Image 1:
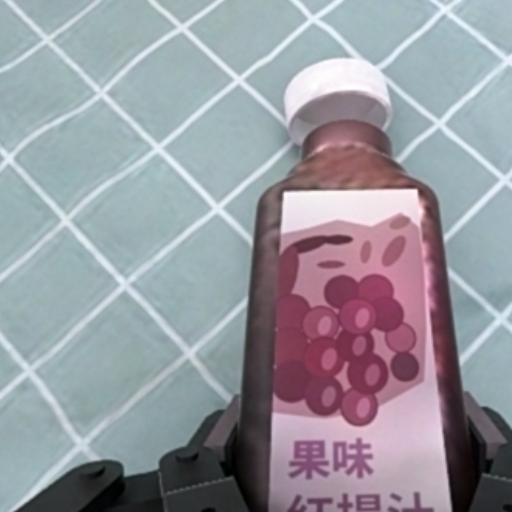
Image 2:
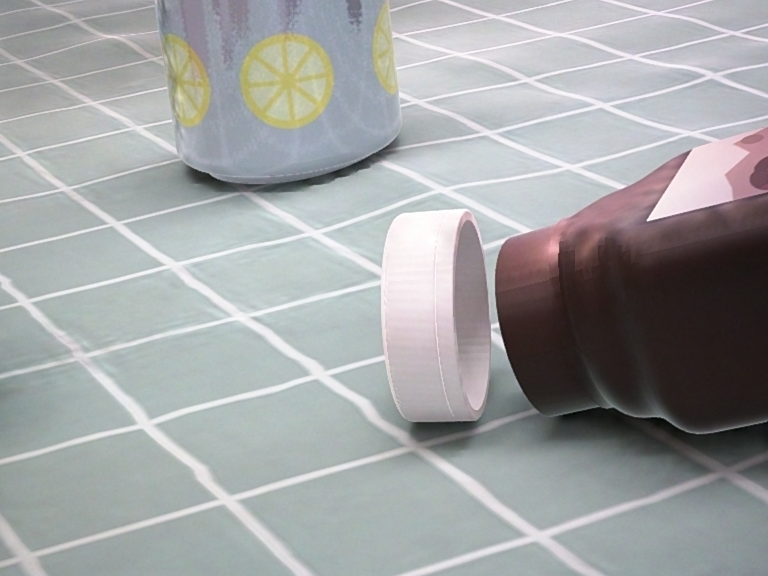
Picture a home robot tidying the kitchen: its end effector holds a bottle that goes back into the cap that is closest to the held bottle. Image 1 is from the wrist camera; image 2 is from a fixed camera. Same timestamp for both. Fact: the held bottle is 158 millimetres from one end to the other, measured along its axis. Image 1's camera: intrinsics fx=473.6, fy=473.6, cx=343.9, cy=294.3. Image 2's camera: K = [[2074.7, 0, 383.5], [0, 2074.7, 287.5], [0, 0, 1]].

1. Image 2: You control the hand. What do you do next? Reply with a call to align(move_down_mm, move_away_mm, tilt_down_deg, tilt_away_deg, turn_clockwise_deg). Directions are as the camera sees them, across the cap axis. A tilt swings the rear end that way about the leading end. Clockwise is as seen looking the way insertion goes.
align(-2.6, -1.6, 10, 13, 0)
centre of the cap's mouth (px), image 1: x=340, y=124
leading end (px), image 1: x=346, y=155
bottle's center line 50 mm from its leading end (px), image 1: x=349, y=266
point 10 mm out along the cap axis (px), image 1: x=344, y=147
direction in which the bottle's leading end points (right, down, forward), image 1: [-0.02, -0.89, 0.46]
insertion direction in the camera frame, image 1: [-0.16, -0.96, 0.23]
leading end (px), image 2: x=533, y=325
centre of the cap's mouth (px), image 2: x=472, y=314
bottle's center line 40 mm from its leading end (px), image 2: x=732, y=280
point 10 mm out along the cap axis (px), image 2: x=523, y=312
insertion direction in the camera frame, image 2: [-0.97, 0.04, 0.22]
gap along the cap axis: 11.6 mm
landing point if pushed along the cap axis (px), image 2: x=474, y=328
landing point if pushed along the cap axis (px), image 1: x=341, y=128
